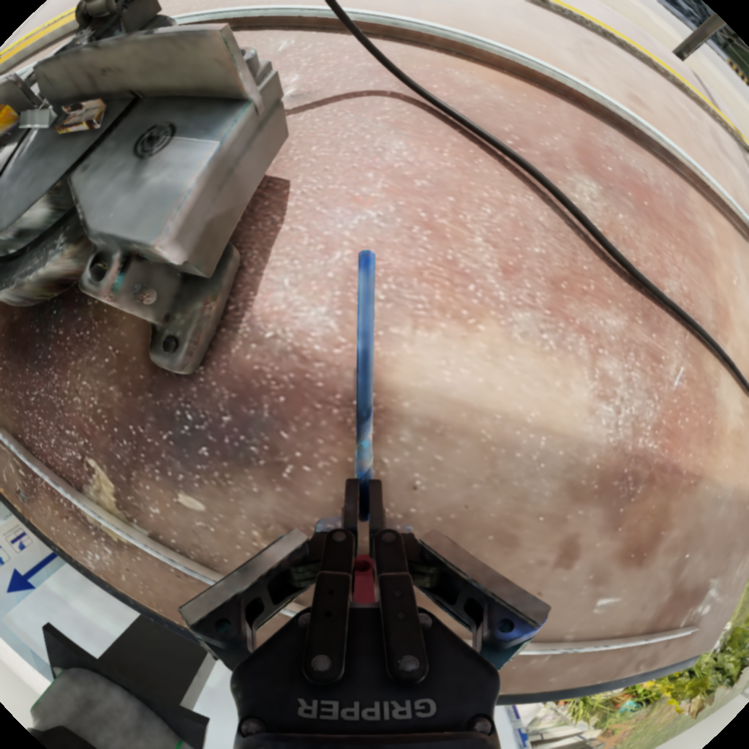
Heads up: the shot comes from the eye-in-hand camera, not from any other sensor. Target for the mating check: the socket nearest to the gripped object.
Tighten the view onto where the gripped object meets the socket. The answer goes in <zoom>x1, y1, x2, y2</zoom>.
<zoom>290, 460, 420, 590</zoom>
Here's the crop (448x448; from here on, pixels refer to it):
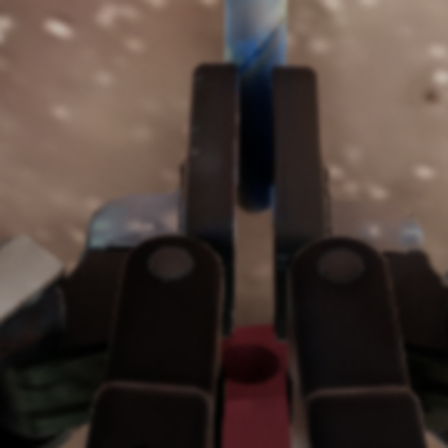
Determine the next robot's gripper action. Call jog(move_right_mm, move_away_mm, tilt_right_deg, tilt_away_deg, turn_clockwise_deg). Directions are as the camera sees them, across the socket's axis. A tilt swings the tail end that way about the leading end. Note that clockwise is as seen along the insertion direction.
jog(-0.6, -1.9, 0, -1, 0)
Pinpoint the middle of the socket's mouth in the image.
(248, 363)
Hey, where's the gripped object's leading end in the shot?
(254, 207)
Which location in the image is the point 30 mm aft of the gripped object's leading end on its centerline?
(256, 40)
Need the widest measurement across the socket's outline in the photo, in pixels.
63 px
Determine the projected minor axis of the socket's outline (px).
40 px
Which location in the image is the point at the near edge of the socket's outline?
(248, 384)
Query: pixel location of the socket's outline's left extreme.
(217, 363)
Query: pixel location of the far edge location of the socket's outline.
(249, 344)
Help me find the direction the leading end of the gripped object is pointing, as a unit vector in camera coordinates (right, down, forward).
[-0.02, 0.99, 0.16]
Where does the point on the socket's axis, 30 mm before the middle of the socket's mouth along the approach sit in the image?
(250, 227)
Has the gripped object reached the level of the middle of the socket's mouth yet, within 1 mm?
no
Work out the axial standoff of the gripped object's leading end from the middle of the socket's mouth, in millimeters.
32.8 mm
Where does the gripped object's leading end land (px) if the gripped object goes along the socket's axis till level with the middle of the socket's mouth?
(252, 356)
